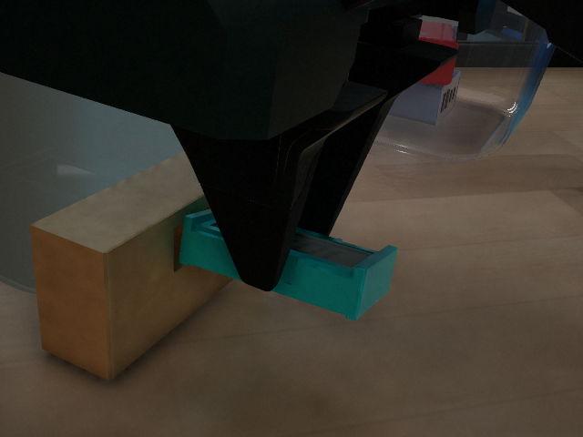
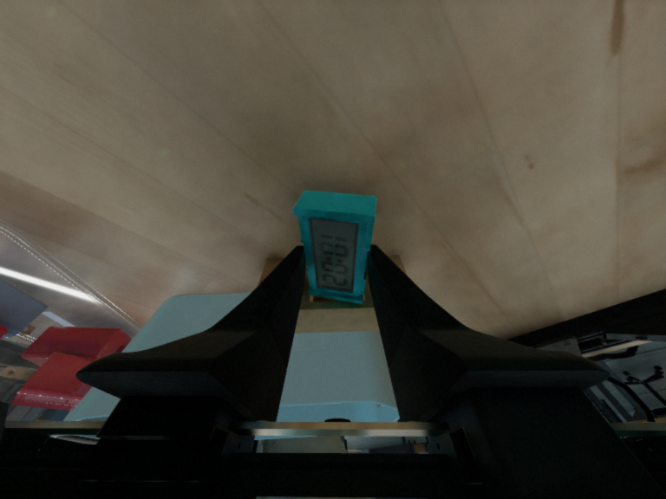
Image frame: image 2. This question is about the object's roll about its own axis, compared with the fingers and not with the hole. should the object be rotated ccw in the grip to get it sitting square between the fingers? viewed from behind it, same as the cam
yes
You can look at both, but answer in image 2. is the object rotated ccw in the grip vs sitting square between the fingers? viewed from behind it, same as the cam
no
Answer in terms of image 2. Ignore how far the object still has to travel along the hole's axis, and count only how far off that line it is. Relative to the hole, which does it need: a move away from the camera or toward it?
away
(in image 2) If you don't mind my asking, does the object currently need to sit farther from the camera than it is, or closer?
farther
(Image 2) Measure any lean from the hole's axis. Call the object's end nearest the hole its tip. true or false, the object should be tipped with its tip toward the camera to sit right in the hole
true
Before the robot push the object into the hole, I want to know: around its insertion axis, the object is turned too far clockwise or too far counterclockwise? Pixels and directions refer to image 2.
Too far clockwise
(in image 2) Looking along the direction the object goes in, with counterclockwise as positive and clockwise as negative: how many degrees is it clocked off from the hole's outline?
-13°
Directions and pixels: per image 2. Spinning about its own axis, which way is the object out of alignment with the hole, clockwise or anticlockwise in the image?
It's out clockwise.
